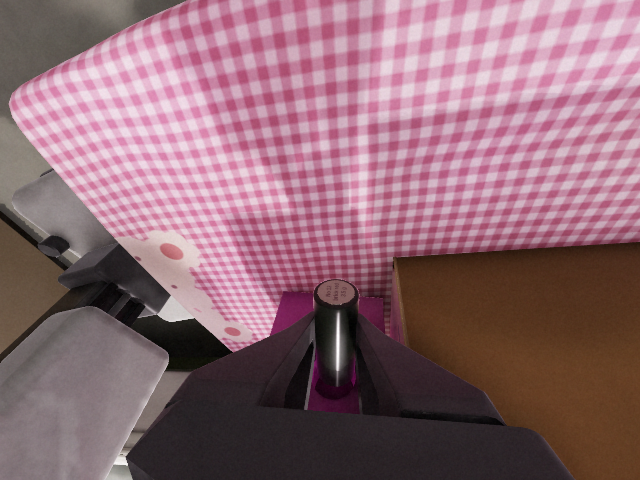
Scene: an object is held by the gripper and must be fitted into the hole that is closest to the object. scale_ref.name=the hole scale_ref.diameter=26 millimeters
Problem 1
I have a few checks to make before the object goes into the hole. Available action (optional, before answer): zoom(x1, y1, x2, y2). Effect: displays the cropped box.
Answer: zoom(240, 270, 410, 440)
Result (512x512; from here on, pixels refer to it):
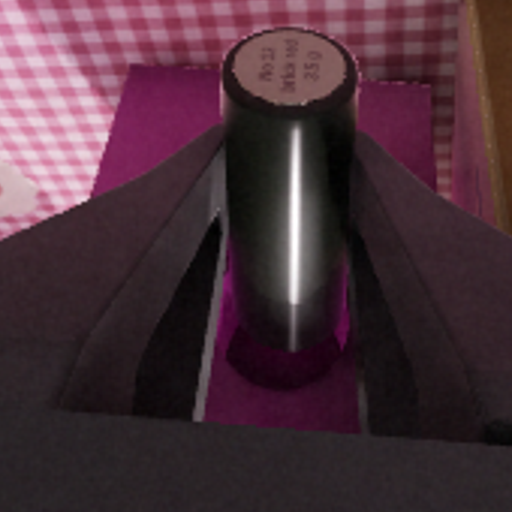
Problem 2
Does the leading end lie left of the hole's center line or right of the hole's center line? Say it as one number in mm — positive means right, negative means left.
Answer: 2
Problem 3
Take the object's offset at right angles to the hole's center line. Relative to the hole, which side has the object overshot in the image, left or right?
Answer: Right
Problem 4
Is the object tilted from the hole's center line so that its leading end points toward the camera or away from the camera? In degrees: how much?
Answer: Toward, 12.7 degrees
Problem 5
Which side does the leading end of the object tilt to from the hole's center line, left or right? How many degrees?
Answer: Left, 2.3 degrees
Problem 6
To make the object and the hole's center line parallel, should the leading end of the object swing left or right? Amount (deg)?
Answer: Right, 2.3 degrees
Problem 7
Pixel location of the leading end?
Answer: (287,293)
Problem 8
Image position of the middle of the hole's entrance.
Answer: (280,313)
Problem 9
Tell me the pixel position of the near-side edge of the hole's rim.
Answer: (285,390)
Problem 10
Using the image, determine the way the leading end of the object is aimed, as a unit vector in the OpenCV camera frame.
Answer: [0.03, 0.89, 0.46]
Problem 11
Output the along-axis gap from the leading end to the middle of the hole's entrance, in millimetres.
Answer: 9 mm
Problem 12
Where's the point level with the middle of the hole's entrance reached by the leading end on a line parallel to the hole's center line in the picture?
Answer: (288,313)
